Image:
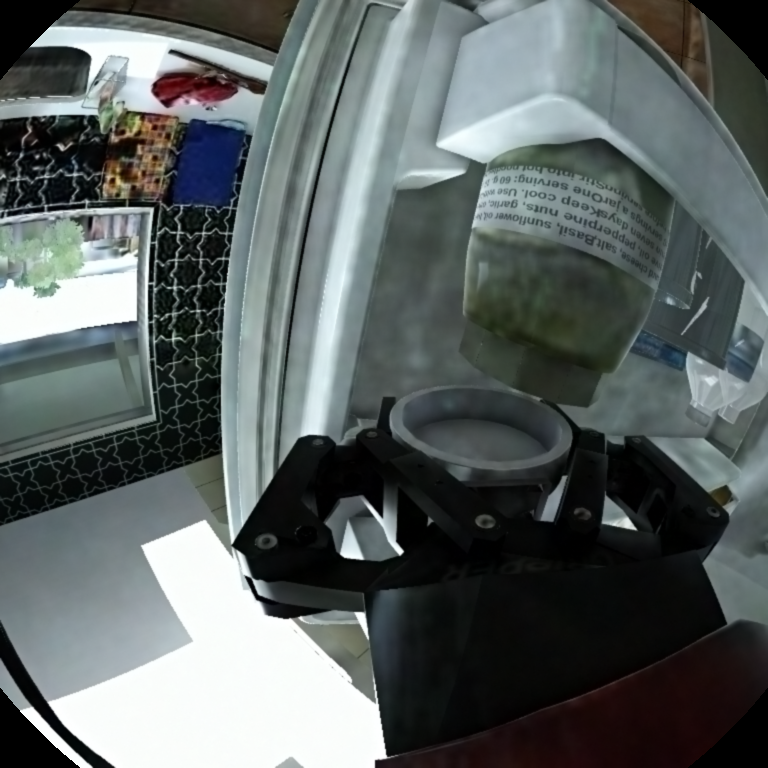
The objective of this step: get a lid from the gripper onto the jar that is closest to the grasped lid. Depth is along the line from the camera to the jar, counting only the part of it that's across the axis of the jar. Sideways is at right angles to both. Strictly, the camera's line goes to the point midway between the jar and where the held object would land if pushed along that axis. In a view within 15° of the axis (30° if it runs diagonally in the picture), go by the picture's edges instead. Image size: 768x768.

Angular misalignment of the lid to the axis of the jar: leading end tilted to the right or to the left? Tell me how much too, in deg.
12.5° left
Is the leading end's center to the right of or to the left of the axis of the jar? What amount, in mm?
11.6 mm left
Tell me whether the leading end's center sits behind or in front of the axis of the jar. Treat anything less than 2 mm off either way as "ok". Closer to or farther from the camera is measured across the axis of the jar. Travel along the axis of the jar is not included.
in front
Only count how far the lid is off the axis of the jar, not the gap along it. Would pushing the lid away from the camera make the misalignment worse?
No
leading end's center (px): (482, 416)
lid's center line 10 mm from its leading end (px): (479, 438)
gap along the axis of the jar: 17.7 mm
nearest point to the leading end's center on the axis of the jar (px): (515, 405)
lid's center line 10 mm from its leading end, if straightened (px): (474, 437)
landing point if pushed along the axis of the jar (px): (497, 377)
